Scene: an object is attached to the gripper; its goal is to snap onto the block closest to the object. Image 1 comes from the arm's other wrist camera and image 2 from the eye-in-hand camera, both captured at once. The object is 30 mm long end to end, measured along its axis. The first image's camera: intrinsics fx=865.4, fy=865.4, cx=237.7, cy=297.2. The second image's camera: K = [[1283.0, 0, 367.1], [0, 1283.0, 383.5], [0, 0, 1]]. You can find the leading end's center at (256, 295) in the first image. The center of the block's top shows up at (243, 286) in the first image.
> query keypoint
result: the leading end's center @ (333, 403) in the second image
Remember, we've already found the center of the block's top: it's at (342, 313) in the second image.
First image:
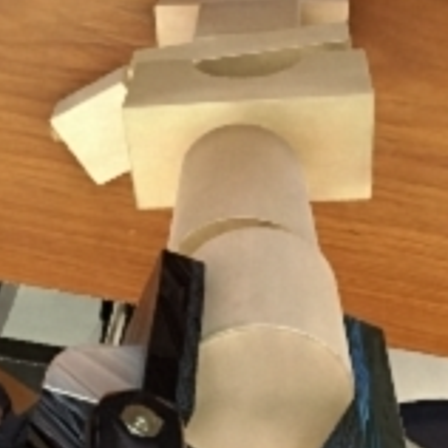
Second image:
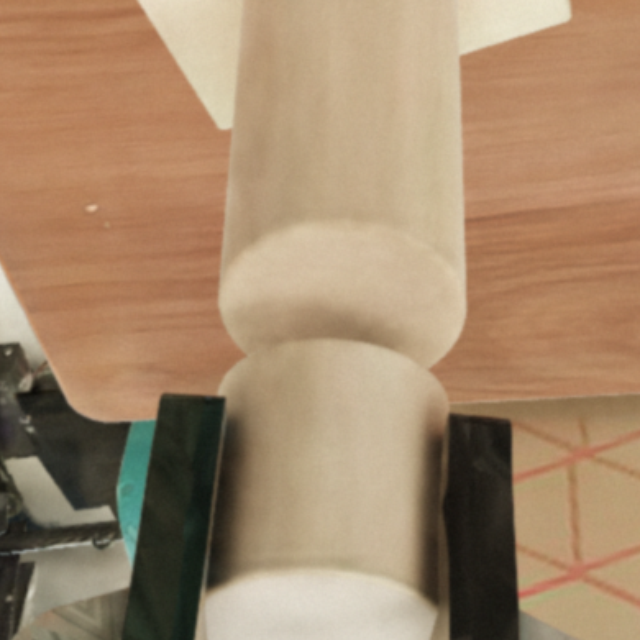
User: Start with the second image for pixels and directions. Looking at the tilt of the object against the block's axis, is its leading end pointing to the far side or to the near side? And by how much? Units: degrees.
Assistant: 5° to the near side
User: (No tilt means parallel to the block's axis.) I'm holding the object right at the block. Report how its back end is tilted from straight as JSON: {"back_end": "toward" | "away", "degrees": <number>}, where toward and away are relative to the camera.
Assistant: {"back_end": "away", "degrees": 5}
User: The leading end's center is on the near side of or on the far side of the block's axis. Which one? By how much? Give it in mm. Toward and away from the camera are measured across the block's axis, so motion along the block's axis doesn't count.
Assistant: 6.1 mm to the far side
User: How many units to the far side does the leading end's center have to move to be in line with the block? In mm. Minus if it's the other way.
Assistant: -6.1
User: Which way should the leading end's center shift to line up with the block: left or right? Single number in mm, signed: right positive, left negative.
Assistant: 0.4
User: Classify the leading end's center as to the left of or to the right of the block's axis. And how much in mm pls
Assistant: 0.4 mm left
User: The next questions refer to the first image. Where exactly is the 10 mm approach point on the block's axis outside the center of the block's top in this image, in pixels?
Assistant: (241, 319)
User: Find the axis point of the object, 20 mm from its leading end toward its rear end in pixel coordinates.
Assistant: (258, 363)
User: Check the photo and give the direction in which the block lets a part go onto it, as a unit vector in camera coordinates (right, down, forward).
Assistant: [0.04, -0.62, 0.79]
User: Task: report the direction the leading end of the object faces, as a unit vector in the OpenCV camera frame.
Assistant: [0.00, -0.55, 0.84]
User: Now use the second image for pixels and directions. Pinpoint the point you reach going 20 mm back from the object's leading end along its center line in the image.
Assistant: (323, 547)
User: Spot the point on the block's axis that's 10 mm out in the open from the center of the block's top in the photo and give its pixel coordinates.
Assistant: (338, 374)
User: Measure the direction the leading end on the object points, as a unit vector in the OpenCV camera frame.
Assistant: [0.04, -0.83, 0.56]
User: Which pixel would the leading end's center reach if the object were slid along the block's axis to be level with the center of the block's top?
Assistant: (337, 344)
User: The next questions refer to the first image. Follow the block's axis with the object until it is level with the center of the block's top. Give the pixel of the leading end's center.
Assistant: (257, 263)
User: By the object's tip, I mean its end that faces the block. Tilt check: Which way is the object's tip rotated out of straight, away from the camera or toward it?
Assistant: The tip is rotated 5° away from the camera.
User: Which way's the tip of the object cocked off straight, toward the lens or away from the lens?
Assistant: Away
